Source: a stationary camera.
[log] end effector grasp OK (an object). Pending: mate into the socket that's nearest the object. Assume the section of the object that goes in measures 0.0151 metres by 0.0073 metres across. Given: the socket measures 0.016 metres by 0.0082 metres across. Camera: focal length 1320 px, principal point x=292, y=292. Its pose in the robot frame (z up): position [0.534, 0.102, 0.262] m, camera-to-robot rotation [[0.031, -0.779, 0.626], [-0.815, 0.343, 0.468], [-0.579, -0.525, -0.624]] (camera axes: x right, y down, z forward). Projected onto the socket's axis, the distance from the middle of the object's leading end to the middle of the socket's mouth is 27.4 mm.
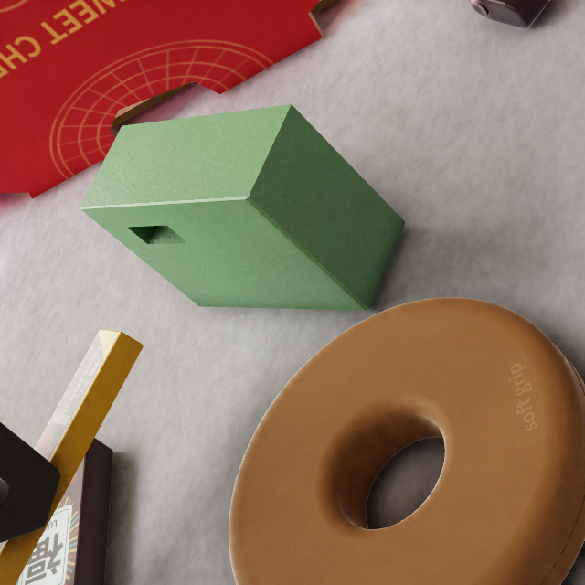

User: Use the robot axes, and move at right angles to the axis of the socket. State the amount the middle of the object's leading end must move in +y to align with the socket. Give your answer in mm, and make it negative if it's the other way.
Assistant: -1

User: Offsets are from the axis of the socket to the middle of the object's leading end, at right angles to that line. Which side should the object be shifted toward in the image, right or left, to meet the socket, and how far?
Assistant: Left, 3 mm

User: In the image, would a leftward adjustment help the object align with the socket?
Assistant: Yes

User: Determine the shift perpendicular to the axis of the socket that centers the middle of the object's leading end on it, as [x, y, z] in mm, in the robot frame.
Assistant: [-0.4, -0.8, 4.6]

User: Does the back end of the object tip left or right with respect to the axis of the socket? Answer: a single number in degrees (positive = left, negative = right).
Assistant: 2.5

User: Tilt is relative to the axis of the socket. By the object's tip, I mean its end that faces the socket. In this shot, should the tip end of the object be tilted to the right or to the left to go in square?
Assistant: It should be tilted to the left.

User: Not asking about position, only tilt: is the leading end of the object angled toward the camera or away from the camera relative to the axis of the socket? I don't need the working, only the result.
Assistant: Toward

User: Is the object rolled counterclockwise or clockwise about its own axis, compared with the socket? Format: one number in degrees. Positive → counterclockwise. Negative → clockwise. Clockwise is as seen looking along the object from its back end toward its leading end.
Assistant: 14.3

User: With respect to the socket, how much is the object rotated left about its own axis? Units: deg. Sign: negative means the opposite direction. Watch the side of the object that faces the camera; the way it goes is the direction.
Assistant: 14.3

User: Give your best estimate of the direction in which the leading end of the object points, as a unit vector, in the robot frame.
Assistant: [0.83, -0.55, 0.06]

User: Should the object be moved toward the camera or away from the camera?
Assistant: toward the camera
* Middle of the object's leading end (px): x=122, y=336
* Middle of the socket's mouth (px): x=157, y=235
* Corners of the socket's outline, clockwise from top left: x=126, y=227, x=167, y=225, x=188, y=243, x=147, y=244
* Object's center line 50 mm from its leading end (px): x=24, y=516
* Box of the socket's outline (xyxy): [126, 225, 188, 244]
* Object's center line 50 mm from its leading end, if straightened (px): x=33, y=518
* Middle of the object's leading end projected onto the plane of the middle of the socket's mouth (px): x=166, y=245
